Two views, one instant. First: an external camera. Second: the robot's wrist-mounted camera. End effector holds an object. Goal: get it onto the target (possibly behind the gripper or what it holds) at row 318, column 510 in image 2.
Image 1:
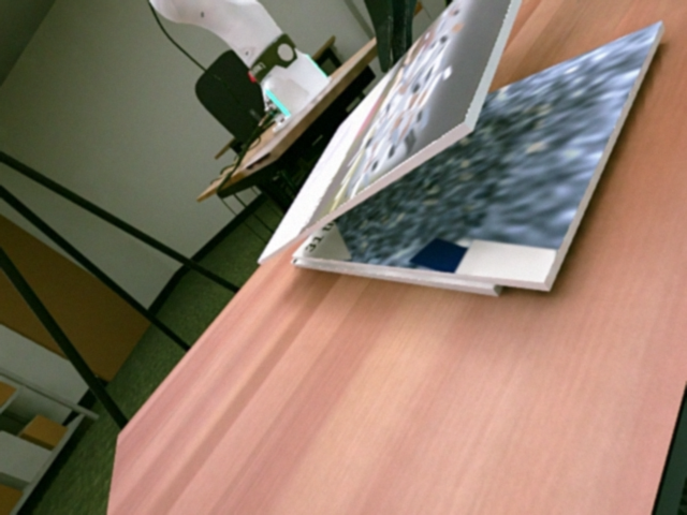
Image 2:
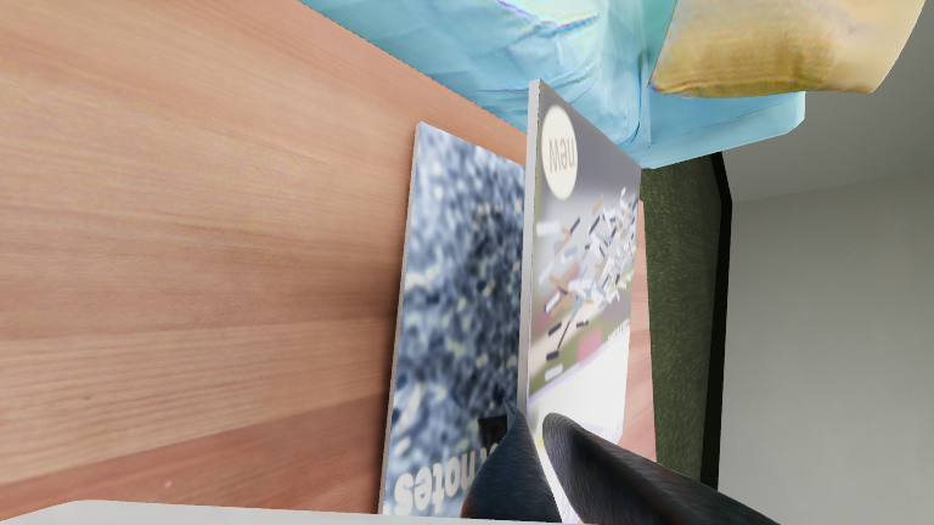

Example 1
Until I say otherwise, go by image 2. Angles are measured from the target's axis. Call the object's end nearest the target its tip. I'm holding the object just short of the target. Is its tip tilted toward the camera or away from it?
Toward the camera.

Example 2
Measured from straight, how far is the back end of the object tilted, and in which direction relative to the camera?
9°, away from the camera

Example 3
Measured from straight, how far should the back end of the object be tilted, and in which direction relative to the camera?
9°, toward the camera

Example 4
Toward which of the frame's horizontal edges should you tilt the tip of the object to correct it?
Toward the bottom edge

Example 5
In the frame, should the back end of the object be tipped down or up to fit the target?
up

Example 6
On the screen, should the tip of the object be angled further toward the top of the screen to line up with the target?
No

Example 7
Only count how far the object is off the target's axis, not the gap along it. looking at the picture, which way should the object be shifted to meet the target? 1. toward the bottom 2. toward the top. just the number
2

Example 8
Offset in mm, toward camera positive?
-20 mm

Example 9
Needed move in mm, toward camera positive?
20 mm
